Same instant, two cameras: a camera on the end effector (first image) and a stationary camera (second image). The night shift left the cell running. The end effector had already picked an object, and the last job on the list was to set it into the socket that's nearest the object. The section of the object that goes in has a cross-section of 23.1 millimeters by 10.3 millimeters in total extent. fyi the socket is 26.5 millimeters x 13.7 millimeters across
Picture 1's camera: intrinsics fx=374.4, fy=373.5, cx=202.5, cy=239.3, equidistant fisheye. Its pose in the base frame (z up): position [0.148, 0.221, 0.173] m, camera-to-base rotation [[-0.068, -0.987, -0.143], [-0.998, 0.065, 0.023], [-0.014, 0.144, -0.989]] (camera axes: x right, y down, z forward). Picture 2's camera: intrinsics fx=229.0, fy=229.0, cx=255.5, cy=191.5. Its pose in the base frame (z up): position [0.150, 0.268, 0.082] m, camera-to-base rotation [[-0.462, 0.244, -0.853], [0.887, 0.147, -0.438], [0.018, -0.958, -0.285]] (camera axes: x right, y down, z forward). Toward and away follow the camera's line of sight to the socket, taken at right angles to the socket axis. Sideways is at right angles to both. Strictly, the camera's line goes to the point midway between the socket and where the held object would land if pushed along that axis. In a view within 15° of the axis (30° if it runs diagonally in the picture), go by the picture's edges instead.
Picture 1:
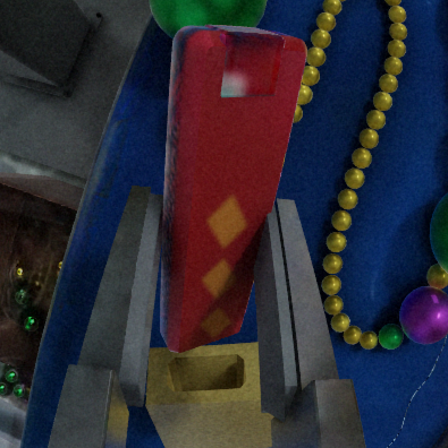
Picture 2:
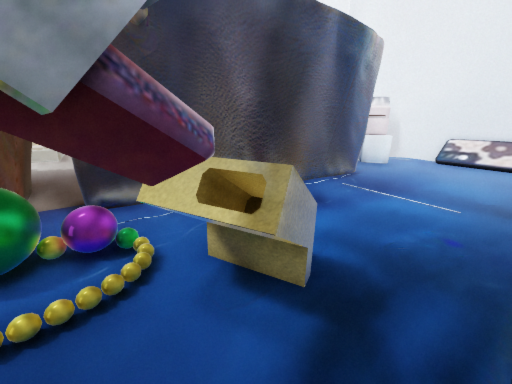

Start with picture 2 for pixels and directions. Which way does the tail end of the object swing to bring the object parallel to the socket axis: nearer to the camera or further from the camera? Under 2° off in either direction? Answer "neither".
Nearer

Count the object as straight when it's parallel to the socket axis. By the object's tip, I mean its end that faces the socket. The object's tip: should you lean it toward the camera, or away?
away

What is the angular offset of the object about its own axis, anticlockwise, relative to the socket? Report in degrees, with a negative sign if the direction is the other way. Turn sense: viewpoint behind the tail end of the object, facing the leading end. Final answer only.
25

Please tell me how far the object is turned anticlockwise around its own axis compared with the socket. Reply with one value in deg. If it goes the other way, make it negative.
25

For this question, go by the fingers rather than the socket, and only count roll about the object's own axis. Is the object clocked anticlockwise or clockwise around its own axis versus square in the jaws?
Anticlockwise

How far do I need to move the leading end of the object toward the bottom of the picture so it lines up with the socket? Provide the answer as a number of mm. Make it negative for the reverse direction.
0.6
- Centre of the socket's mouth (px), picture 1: (206, 372)
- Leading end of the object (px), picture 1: (200, 333)
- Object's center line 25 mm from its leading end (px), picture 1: (210, 272)
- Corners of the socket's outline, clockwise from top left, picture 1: (167, 357), (243, 353), (247, 387), (166, 391)
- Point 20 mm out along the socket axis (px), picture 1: (202, 339)
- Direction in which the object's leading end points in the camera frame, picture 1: [-0.10, 0.77, 0.63]
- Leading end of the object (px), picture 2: (184, 159)
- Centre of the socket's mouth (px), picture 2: (229, 189)
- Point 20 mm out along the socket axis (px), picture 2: (192, 167)
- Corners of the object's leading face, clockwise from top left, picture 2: (157, 160), (217, 126), (219, 159), (155, 189)
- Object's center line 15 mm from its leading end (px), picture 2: (127, 128)
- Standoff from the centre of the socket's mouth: 23.7 mm
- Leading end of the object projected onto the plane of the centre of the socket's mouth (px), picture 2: (229, 187)
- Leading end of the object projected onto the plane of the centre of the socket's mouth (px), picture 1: (205, 374)
